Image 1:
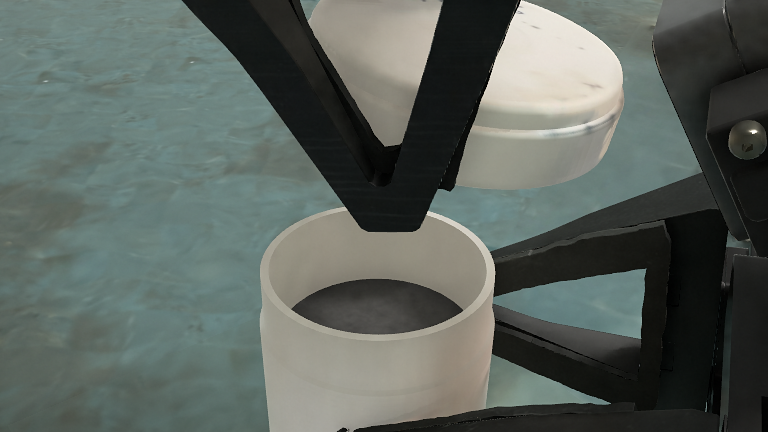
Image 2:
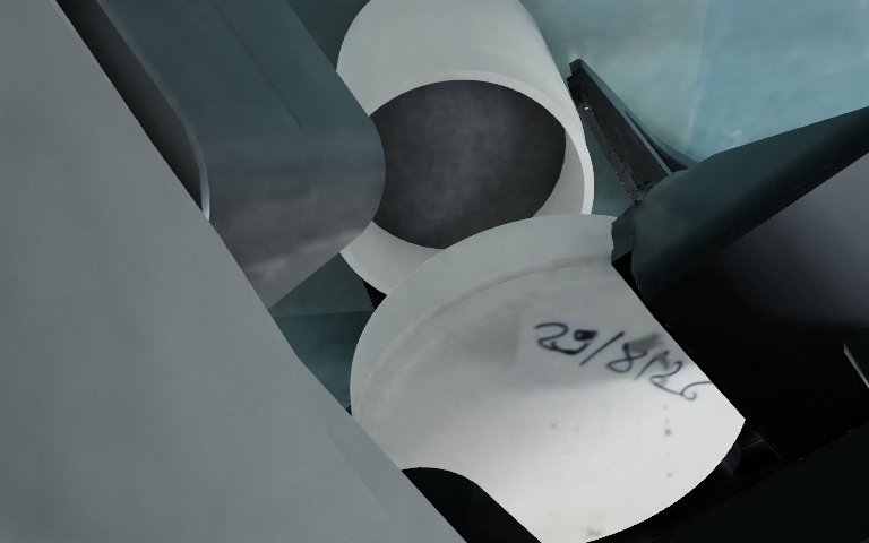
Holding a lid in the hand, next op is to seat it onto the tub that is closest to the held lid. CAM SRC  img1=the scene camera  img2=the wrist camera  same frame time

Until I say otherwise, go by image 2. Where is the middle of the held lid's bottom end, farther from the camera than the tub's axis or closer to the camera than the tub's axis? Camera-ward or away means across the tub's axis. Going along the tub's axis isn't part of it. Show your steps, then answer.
Image 2: leading end at [538, 366], tub at [459, 199]
Image 1: leading end at [452, 107], tub at [377, 264]
Let g be the gap along the axis, d the offset away from image 2's camera, and s the offset to the right in image 2
s ≈ 8.7 mm
In image 2 it looks 28.9 mm out along the axis: 0.47 g + 0.88 d - 0.05 s = 28.9
In image 1 it looks 31.5 mm out along the axis: 0.82 g - 0.4 d + 0.41 s = 31.5
Solving: g = 39.9 mm, d = 12.0 mm
Answer: farther

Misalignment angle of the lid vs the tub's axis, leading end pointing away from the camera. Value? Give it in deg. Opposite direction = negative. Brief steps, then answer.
Leading end at [538, 366]
10 mm back along its center line: [553, 410]
If it were straight, that would be at [547, 406]
The difference has a component of 6.2 px farther from the camera
At about 4.82 px/mm, that's 6.2 / 4.82 = 1.3 mm
Its back end leans asin(1.3 / 10) = 7° that way, so its leading end points closer to the camera
Answer: -7

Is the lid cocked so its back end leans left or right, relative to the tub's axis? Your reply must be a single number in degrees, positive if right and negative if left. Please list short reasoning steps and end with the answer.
Leading end at [538, 366]
10 mm back along its center line: [553, 410]
If it were straight, that would be at [547, 406]
The difference has a component of 5.4 px right
At about 6.42 px/mm, that's 5.4 / 6.42 = 0.8 mm
Its back end leans asin(0.8 / 10) = 5° that way, so its leading end points left
Answer: 5
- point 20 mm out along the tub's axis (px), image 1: [378, 187]
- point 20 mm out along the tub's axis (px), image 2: [466, 252]
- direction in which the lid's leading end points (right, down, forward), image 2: [-0.15, -0.62, 0.77]
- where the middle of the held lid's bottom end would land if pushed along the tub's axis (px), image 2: [511, 243]
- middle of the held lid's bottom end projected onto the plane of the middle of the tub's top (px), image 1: [442, 270]
